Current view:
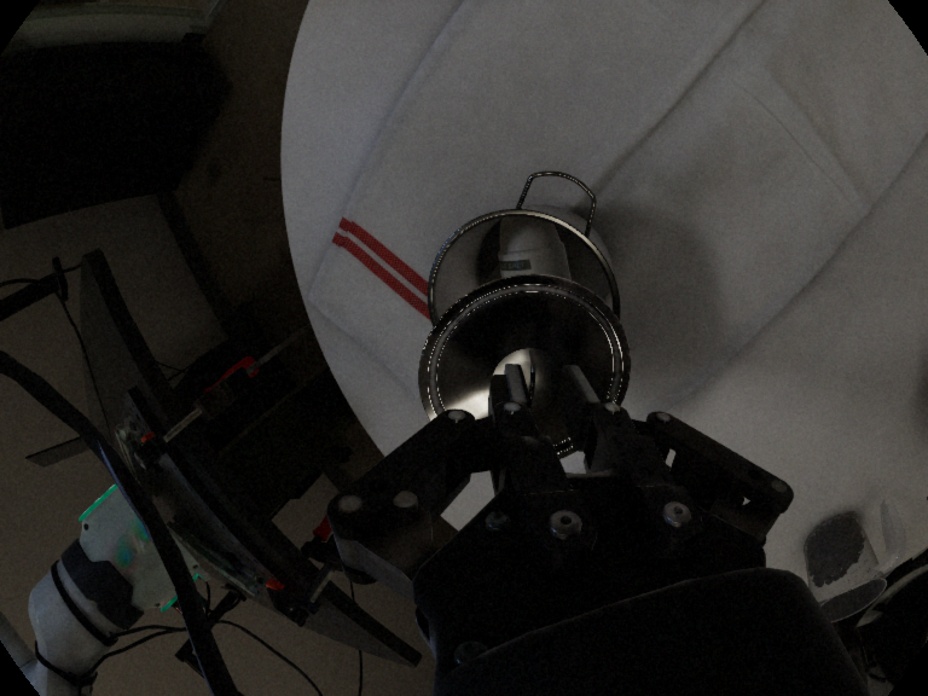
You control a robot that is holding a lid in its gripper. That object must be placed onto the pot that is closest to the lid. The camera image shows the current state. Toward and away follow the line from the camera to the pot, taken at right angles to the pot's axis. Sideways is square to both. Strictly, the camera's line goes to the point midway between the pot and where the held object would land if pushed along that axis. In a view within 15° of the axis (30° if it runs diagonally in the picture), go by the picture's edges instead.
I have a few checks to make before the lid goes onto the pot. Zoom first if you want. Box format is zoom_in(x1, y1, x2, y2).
zoom_in(280, 130, 800, 650)
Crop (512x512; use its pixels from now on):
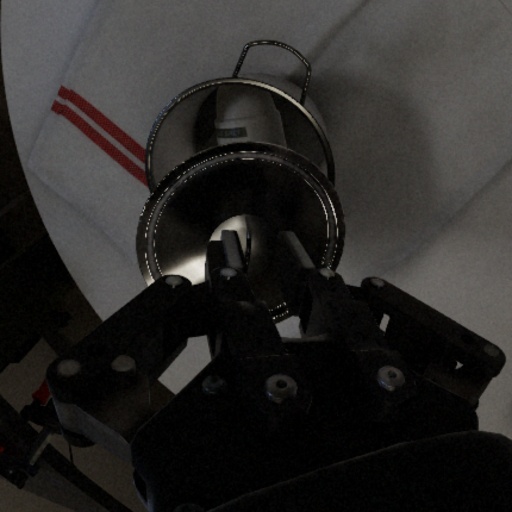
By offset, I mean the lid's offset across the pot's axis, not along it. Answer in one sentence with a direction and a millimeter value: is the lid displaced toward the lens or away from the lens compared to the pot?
It is displaced 21.2 mm away from the lens.
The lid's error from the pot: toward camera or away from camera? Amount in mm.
Away from camera, 21.2 mm.
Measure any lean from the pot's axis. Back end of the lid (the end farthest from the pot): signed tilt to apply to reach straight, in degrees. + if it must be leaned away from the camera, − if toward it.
12°
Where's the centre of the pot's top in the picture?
(234, 177)
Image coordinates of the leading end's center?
(243, 245)
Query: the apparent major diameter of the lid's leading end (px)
182 px
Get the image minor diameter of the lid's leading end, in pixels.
161 px
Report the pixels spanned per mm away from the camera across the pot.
1.9
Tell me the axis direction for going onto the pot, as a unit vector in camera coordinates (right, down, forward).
[0.36, -0.44, 0.82]
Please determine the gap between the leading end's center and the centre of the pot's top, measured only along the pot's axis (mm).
16.5 mm
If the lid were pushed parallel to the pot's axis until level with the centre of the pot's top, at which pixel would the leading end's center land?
(250, 229)
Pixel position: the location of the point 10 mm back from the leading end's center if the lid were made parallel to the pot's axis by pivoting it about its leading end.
(238, 256)
